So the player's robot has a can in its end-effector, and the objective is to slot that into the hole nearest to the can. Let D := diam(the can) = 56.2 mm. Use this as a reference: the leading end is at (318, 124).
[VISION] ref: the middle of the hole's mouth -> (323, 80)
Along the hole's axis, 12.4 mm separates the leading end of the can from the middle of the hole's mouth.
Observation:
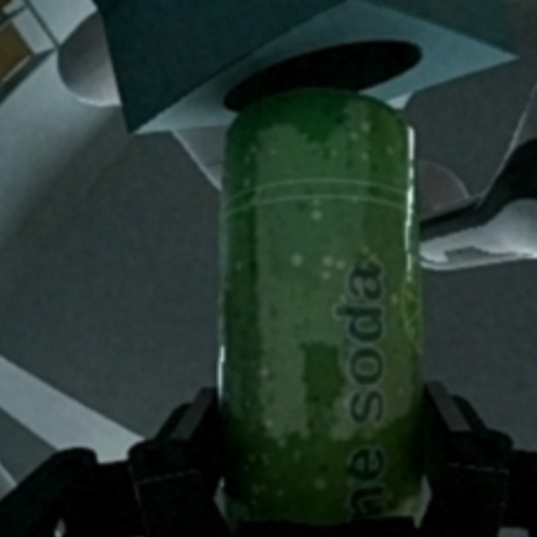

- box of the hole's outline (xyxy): [223, 40, 424, 113]
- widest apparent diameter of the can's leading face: 166 px
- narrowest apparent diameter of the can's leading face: 72 px
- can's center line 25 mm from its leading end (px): (319, 202)
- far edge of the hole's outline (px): (328, 100)
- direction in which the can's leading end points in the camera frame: [-0.01, -1.00, 0.05]
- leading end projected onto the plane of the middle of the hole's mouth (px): (307, 87)
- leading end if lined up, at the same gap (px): (334, 118)
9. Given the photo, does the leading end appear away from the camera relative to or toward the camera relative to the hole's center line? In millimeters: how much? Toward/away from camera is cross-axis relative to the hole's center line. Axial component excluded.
Hard to tell from this view: probably between 1.0 mm toward and 11.0 mm away. I'd look again from closer, or from another side.
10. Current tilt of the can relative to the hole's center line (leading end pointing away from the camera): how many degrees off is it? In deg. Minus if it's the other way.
17.0
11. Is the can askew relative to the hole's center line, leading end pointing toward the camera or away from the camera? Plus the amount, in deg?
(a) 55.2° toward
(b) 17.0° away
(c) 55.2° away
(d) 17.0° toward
b
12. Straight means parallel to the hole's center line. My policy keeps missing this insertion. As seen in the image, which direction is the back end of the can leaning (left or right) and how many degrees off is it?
Left, 12.8 degrees
